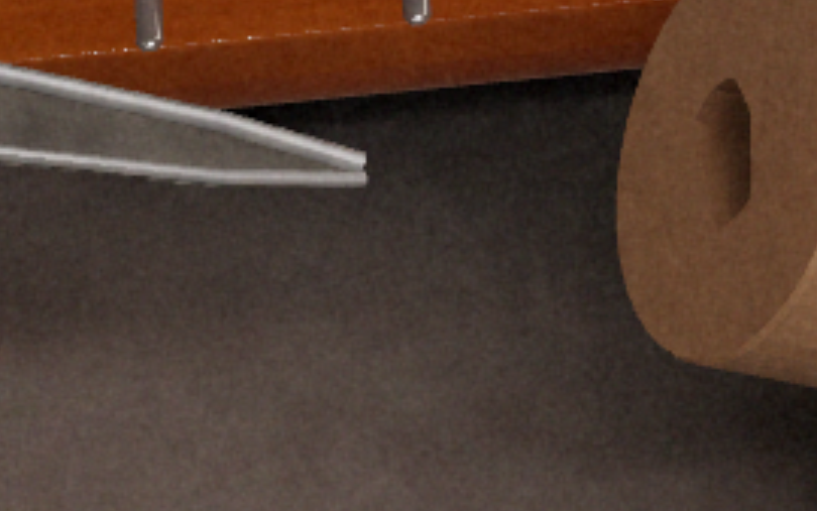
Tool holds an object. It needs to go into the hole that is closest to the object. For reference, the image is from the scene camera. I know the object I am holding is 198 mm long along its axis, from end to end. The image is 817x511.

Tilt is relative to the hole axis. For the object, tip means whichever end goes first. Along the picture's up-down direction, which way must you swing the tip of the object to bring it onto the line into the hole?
Downward
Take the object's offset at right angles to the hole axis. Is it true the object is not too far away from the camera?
Yes
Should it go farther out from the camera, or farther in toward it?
Farther out from the camera, 4 mm.
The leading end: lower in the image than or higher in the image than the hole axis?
Lower
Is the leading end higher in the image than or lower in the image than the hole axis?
Lower
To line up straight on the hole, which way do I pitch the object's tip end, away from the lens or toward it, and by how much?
Away from the lens, 2°
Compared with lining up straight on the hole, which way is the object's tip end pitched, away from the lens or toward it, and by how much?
Toward the lens, 2°
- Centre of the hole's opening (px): (728, 147)
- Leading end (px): (364, 169)
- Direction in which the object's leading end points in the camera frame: [0.87, 0.16, 0.46]
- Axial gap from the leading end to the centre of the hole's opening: 32 mm
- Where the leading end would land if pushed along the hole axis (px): (733, 248)
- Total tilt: 3°
